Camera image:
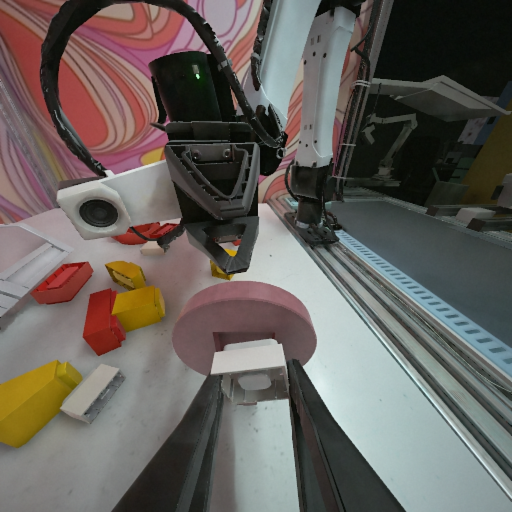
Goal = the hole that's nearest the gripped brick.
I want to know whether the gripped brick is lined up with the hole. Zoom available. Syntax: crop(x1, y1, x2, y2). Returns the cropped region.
crop(190, 300, 330, 440)
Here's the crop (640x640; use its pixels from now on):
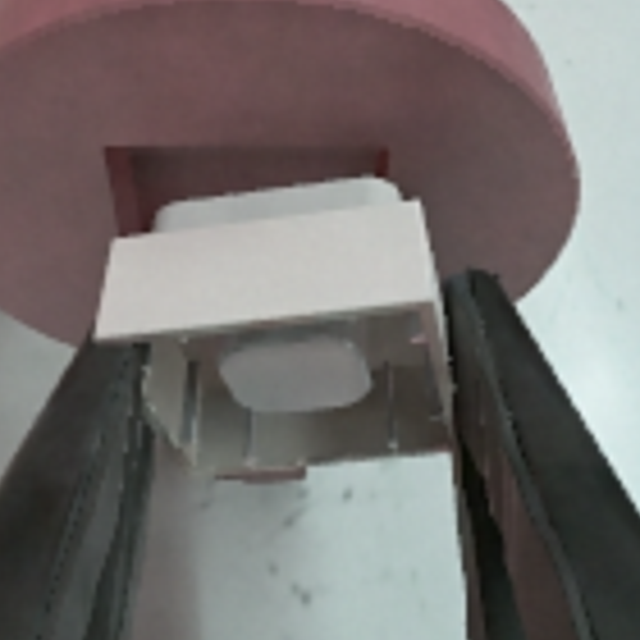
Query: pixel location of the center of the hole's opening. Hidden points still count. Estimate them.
(249, 229)
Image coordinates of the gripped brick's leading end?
(295, 256)
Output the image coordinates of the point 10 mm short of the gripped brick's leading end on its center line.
(295, 353)
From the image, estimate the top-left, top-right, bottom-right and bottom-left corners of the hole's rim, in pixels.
(102, 146), (390, 148), (373, 298), (130, 297)
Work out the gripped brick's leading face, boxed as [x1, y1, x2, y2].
[147, 170, 426, 328]
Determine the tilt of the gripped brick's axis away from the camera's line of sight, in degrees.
60.9
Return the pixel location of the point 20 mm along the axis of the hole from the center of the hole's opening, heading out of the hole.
(239, 420)
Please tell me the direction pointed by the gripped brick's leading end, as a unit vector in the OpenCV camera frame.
[-0.01, -0.52, 0.86]
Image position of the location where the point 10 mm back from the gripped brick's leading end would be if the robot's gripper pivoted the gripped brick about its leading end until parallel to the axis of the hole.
(294, 353)
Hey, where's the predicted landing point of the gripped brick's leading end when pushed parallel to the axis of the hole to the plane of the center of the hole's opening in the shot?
(295, 209)
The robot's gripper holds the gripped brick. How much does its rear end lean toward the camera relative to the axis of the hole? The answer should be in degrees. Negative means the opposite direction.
+0.6
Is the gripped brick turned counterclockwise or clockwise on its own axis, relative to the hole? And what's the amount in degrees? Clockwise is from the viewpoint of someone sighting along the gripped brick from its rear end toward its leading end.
12.3° counterclockwise
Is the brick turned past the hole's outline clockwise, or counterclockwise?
counterclockwise
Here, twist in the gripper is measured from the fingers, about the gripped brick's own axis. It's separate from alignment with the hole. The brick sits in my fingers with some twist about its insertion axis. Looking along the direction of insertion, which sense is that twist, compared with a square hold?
Counterclockwise
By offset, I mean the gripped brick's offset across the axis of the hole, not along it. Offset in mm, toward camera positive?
4.5 mm
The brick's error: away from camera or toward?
Toward the camera.
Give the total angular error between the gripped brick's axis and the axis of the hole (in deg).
0.7
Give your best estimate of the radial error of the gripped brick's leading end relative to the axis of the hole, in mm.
7.1
